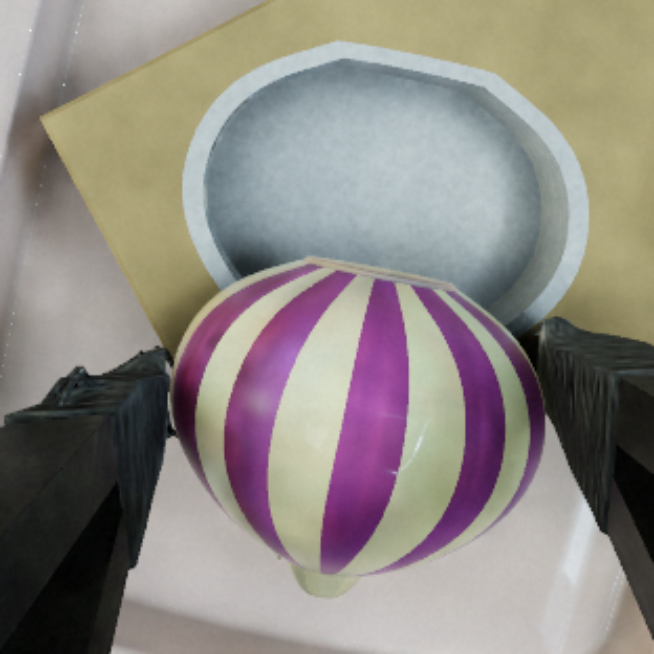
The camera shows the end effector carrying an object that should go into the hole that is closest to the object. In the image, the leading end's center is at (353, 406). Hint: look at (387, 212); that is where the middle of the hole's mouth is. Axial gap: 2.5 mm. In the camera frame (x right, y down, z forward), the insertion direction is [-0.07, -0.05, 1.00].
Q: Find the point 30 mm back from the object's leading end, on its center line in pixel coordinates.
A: (370, 456)

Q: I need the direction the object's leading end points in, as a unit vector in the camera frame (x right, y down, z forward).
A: [-0.02, 0.00, 1.00]

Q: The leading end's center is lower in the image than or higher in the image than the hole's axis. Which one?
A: lower

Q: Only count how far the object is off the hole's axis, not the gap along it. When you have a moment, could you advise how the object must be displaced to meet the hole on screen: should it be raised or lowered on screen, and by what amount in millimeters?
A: Raised, 29.9 mm

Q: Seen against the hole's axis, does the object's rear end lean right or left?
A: left

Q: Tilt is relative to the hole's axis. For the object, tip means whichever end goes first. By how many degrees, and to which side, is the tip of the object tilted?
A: 3° to the right

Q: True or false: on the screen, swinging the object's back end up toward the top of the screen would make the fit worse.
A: True

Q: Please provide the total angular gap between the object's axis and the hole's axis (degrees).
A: 4°
